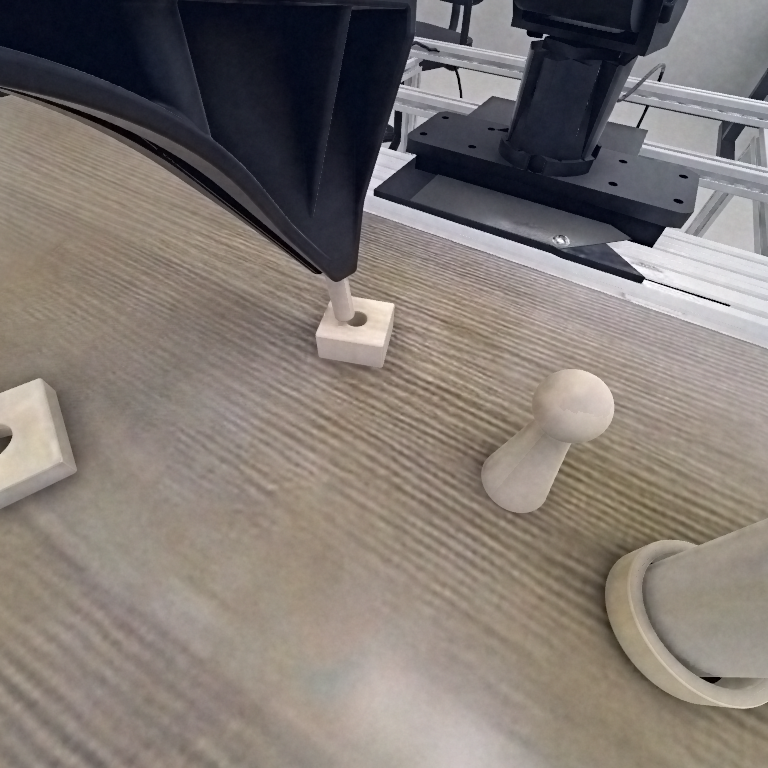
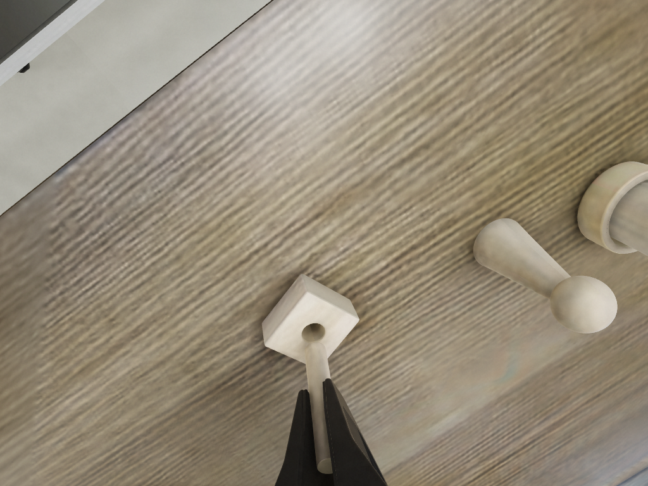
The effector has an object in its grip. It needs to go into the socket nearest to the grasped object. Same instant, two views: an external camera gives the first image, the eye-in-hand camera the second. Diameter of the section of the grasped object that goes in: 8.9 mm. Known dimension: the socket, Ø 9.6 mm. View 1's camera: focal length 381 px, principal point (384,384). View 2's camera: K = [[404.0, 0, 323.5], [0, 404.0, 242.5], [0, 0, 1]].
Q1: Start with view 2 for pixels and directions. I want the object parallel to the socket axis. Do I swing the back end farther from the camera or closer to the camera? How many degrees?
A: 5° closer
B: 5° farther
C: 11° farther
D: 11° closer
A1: A
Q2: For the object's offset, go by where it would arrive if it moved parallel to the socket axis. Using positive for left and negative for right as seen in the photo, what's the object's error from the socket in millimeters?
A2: +1.3 mm
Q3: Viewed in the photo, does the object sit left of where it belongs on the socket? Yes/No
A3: Yes
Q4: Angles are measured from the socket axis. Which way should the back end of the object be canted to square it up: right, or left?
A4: It should be canted right.
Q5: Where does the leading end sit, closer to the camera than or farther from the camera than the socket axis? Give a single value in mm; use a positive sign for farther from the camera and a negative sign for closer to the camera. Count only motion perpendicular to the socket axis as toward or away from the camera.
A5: 5.1
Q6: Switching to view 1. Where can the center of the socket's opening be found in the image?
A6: (356,318)
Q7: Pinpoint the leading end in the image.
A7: (344,315)
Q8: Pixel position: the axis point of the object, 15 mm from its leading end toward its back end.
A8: (338,287)
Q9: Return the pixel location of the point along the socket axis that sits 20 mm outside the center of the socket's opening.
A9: (355,282)
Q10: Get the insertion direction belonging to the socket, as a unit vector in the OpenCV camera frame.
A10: [-0.03, 0.60, 0.80]
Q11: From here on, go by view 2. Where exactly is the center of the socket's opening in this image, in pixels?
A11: (313,333)
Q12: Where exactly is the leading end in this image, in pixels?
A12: (314,349)
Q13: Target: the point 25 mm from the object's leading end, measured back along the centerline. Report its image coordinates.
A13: (322,400)
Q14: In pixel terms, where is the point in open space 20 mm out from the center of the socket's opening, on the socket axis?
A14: (323,367)
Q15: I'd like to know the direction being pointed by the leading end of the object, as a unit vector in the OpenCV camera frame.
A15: [-0.13, -0.52, 0.84]
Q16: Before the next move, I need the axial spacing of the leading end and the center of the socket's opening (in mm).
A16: 3.5 mm
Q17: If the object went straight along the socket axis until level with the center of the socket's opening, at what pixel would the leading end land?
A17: (313,343)
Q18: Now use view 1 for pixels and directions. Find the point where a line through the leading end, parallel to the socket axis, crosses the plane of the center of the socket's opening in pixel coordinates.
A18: (345,321)
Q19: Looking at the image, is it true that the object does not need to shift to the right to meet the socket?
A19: No
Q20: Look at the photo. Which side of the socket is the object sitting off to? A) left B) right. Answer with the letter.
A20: A
